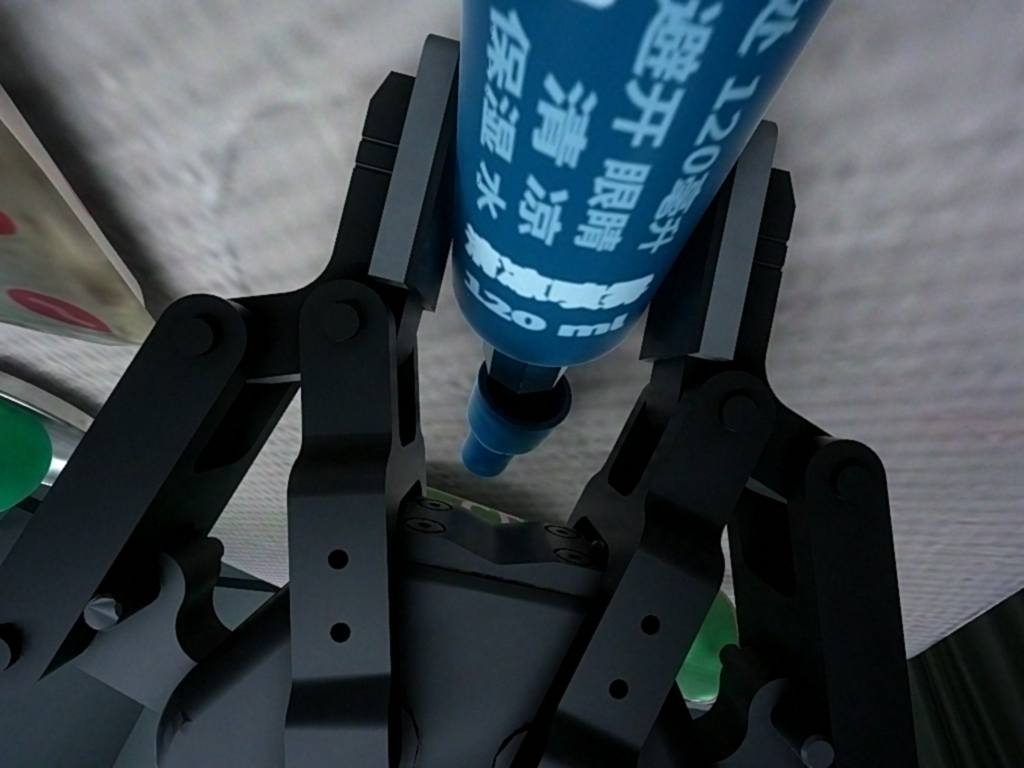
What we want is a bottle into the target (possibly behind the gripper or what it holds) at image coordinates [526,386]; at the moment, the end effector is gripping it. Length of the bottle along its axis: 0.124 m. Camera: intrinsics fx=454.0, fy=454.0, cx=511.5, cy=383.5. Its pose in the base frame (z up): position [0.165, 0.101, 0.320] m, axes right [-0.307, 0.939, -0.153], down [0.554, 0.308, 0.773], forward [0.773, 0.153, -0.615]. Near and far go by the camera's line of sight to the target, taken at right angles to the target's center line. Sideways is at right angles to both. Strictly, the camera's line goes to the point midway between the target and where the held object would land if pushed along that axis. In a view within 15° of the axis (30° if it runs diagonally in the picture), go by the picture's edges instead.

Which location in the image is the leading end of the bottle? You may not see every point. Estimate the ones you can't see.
(525, 356)

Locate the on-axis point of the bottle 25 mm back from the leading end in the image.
(545, 290)

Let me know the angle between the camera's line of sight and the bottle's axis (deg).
35

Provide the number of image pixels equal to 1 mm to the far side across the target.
2.7

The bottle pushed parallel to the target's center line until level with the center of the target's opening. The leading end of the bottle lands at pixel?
(510, 384)

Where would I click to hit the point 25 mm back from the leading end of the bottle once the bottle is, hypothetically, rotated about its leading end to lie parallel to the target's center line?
(563, 286)

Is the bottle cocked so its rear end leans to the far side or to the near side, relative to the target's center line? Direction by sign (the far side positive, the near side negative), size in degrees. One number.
-9

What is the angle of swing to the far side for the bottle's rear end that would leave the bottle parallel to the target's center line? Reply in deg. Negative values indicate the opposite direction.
9

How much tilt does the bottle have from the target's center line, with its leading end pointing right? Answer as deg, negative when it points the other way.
7

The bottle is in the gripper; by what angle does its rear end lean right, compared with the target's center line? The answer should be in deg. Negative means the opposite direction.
-7

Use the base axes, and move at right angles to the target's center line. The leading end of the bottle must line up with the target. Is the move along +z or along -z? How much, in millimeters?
1.2 mm -z

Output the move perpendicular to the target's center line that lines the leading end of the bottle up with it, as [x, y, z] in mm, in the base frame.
[0.0, 4.7, -1.2]

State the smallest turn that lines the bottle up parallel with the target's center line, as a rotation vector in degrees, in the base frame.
[0, -7, -9]

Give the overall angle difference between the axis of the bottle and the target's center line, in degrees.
11
